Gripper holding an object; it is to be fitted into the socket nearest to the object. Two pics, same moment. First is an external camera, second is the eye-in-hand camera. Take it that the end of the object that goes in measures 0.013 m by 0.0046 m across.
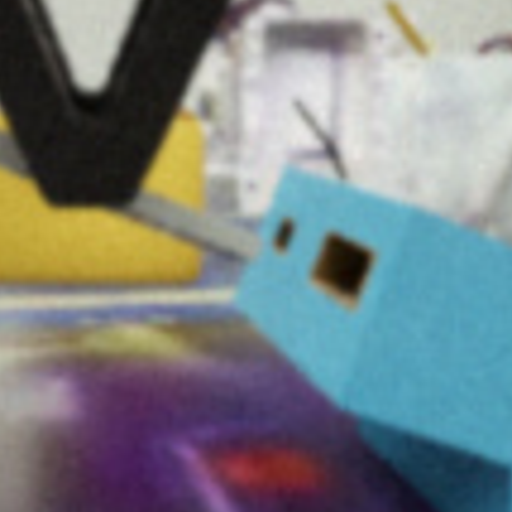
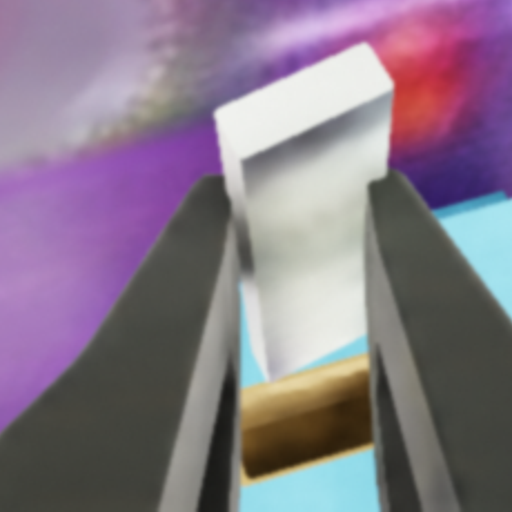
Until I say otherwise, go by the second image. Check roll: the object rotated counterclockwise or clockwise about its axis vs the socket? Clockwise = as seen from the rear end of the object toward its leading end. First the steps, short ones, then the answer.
Across its leading end, its midline runs from (258, 365) to (364, 311)
Matched to the socket, that would run from (254, 354) to (369, 322)
So it's rolled about 11° counterclockwise
So: Counterclockwise
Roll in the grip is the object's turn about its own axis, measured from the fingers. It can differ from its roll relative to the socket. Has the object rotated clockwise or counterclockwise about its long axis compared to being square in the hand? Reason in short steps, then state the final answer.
Across its leading end, its midline runs from (258, 365) to (364, 311)
Square in the fingers, that would run from (252, 340) to (371, 336)
So it's rolled about 26° counterclockwise
So: Counterclockwise
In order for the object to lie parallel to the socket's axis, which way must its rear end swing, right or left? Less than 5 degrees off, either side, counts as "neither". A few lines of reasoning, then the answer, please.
Leading end at (312, 338)
50 mm back along its center line: (307, 128)
If it were straight, that would be at (297, 120)
The difference has a component of 9.6 px right
At about 12.89 px/mm, that's 9.6 / 12.89 = 0.7 mm
Its rear end leans asin(0.7 / 50) = 1° that way, so its leading end points left
So: neither
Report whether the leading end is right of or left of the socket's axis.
Right
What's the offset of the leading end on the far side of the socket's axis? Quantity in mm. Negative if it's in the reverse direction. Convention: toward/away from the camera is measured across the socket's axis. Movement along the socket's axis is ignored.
3.3
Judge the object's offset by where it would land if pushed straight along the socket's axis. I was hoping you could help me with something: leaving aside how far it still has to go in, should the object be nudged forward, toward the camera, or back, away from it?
forward
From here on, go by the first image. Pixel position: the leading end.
(246, 249)
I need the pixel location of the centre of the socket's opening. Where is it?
(340, 268)
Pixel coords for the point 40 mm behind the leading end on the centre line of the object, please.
(39, 165)
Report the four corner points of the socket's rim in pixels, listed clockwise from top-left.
(329, 232), (373, 253), (353, 308), (310, 280)
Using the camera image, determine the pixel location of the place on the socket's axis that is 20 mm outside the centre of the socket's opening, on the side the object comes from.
(244, 230)
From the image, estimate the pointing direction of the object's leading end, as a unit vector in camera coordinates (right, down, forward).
[0.90, 0.39, 0.20]
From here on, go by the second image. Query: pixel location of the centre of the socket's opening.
(310, 416)
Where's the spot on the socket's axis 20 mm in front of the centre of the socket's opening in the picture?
(306, 362)
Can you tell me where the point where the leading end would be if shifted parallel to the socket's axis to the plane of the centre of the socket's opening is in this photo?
(315, 388)
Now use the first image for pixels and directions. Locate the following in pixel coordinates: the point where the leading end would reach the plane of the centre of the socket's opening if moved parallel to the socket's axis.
(330, 281)
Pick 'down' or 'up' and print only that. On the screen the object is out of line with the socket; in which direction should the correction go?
up
